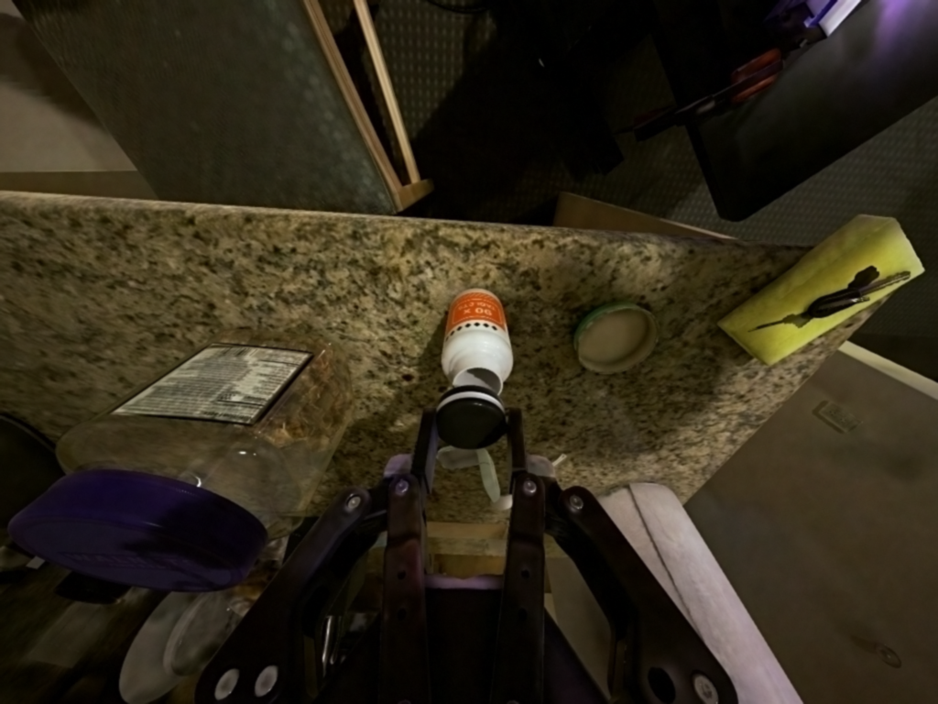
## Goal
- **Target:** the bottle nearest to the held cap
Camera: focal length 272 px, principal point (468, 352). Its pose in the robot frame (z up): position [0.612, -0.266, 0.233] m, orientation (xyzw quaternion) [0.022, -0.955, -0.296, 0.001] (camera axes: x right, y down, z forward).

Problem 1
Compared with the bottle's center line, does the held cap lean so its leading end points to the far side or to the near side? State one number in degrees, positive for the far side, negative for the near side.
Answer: -1
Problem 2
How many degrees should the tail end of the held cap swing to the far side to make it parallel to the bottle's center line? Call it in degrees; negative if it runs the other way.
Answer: -1
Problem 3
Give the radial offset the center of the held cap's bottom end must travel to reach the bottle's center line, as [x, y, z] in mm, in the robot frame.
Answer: [-4.4, -5.5, 0.0]
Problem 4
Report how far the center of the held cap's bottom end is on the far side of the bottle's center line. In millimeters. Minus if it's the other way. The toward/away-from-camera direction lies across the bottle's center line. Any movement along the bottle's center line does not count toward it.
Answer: 5.2
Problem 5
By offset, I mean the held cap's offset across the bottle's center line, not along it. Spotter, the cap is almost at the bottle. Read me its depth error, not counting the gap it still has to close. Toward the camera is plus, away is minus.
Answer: -5.2 mm
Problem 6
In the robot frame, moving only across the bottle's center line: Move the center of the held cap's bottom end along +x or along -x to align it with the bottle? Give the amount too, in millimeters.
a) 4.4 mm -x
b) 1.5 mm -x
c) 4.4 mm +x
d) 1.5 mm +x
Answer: a
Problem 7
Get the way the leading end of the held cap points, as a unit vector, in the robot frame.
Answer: [0.01, -0.01, -1.00]
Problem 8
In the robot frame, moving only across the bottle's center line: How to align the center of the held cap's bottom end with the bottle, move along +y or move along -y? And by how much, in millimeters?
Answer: -y, 5.5 mm
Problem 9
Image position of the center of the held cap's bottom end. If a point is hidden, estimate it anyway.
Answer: (470, 409)
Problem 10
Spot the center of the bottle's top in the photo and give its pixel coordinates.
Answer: (477, 386)
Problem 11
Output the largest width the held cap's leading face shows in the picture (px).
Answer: 68 px
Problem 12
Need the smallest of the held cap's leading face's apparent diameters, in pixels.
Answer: 47 px
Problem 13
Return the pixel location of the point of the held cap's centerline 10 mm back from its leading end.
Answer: (470, 423)
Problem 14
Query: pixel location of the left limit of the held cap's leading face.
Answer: (436, 410)
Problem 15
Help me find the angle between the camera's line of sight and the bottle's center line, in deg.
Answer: 42 degrees
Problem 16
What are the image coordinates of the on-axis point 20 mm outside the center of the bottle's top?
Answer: (478, 409)
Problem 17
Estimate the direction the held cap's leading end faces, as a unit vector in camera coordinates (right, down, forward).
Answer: [0.00, -0.58, 0.82]
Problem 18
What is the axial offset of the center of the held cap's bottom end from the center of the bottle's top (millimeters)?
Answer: 15.2 mm
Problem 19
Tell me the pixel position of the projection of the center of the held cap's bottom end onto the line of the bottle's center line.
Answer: (478, 403)
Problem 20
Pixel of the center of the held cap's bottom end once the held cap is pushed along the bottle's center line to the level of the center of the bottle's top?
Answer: (470, 392)
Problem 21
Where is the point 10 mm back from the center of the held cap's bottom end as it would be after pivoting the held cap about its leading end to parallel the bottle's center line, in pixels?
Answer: (470, 422)
